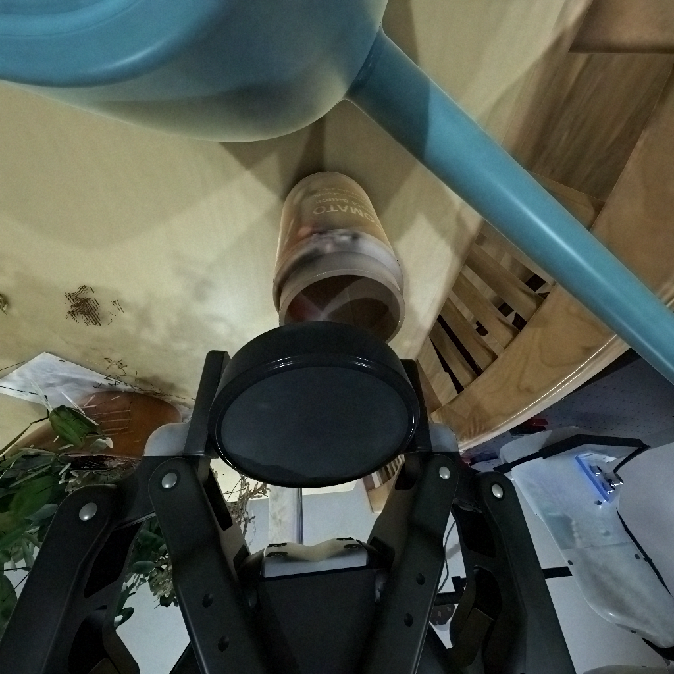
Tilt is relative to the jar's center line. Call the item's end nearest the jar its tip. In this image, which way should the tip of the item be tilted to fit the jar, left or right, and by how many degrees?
Right, 2 degrees

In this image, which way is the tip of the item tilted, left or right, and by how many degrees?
Left, 2 degrees

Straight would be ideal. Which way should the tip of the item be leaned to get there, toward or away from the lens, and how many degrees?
Toward the lens, 14°

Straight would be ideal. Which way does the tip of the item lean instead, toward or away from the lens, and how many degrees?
Away from the lens, 14°

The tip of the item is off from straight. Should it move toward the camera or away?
toward

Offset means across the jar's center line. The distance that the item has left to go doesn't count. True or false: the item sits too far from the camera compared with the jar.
False

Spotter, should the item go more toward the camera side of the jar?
No

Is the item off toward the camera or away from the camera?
toward the camera

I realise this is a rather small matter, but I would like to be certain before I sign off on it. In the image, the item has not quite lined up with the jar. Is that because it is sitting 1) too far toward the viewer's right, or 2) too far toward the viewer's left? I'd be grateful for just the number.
2
